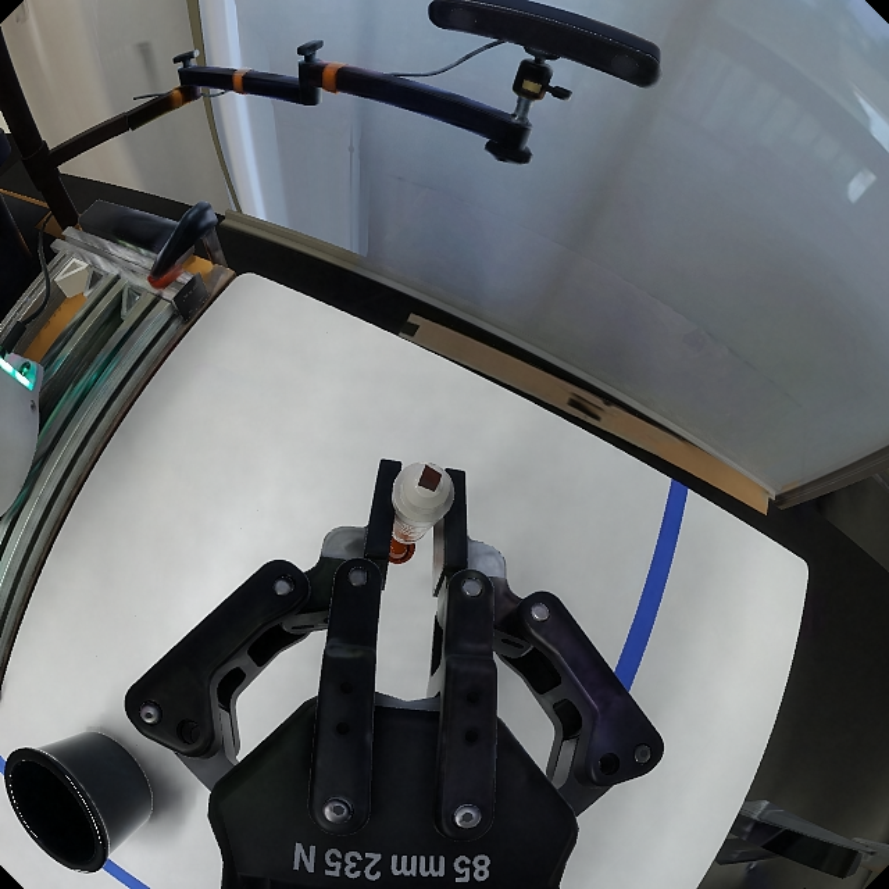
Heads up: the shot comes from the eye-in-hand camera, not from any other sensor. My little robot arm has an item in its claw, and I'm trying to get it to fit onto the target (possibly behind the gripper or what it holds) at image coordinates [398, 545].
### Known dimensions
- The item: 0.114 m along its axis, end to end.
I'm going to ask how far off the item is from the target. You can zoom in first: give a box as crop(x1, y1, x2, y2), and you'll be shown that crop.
crop(350, 450, 490, 590)
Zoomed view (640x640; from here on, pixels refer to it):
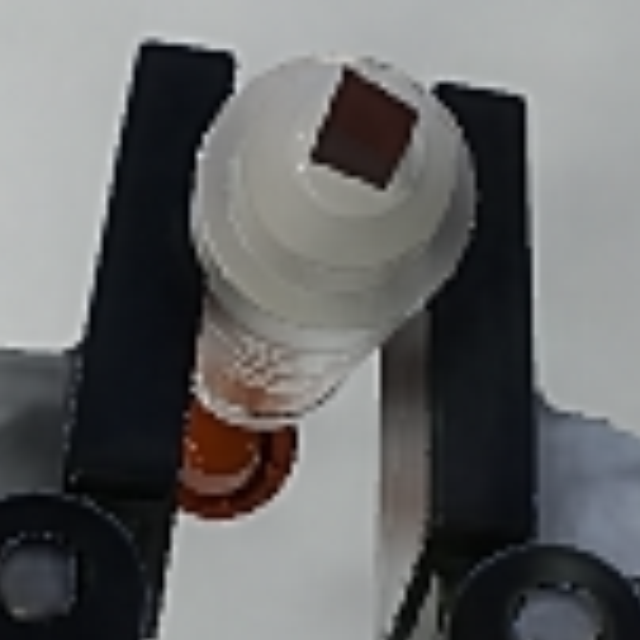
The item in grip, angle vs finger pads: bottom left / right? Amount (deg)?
right, 1°
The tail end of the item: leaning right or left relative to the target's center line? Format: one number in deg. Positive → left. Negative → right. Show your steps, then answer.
Bottom at (261, 345)
50 mm back along its center line: (291, 283)
If it were straight, that would be at (304, 243)
The difference has a component of 12.1 px left
At about 12.23 px/mm, that's 12.1 / 12.23 = 1.0 mm
Its tail end leans asin(1.0 / 50) = 1° that way, so its bottom points right
Answer: +1
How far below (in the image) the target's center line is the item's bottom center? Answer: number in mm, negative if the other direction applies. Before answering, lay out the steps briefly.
Bottom at (261, 345), target at (219, 433)
Gap along the axis ≈ 5.7 mm
Pushed straight on, it lands at (258, 353)
Its miss has a component of 81.0 px up in the image
Scale that way ≈ 9.02 px/mm
Offset = 81.0 / 9.02 = 9.0 mm
Answer: -9.0
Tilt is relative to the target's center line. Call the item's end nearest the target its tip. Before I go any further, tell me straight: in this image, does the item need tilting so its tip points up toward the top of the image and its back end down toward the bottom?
No
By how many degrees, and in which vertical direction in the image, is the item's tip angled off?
4° up
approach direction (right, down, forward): [-0.15, 0.35, 0.92]
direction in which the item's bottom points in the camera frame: [-0.13, 0.29, 0.95]
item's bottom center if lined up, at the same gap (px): (222, 426)
